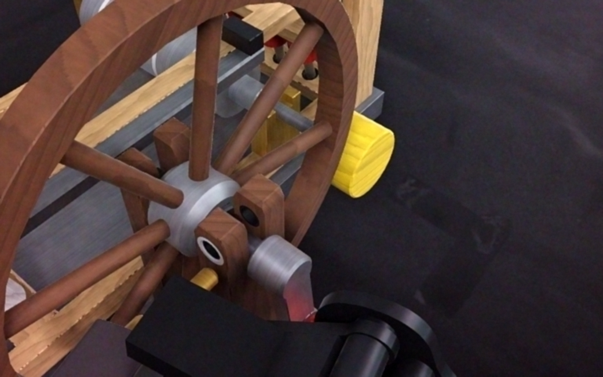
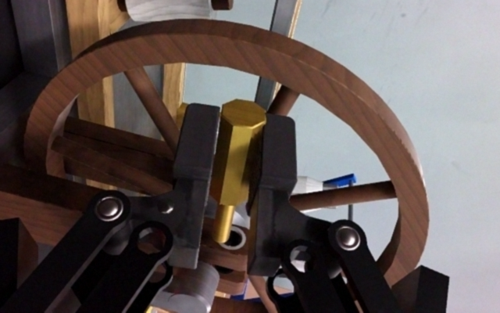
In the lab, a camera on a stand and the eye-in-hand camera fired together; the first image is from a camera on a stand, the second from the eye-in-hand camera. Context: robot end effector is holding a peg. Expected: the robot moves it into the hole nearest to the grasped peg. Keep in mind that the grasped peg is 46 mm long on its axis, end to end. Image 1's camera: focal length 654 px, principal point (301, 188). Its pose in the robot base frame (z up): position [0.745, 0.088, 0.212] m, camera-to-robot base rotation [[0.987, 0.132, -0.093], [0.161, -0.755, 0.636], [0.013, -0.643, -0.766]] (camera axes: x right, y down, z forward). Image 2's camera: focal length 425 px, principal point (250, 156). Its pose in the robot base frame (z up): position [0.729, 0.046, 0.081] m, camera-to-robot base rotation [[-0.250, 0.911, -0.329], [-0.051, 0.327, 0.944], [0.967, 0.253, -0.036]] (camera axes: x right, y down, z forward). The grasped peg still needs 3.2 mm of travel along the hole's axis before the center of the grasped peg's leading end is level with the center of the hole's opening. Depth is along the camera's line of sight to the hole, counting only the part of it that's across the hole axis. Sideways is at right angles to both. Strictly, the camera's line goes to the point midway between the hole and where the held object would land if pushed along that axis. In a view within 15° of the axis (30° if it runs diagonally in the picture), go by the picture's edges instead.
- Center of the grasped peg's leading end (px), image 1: (213, 273)
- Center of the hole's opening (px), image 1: (210, 250)
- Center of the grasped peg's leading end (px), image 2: (220, 237)
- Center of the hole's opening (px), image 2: (231, 237)
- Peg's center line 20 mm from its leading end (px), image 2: (229, 191)
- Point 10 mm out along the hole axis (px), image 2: (235, 215)
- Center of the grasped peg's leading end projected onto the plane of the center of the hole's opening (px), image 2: (219, 244)
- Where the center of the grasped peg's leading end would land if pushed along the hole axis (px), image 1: (221, 264)
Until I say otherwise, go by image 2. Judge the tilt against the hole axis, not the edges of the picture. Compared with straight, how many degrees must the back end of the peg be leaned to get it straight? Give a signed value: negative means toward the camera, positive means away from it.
+2°
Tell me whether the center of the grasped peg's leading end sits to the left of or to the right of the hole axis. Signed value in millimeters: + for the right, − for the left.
-3.2
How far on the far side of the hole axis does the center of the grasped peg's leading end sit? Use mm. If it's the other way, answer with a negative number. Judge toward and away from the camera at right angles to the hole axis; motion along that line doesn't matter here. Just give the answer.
-3.2
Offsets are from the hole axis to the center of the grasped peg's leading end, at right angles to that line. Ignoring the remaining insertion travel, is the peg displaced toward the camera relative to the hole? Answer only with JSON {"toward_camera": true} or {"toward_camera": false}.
{"toward_camera": true}
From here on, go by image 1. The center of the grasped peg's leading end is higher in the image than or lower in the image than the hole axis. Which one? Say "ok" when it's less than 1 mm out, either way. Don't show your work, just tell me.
Lower
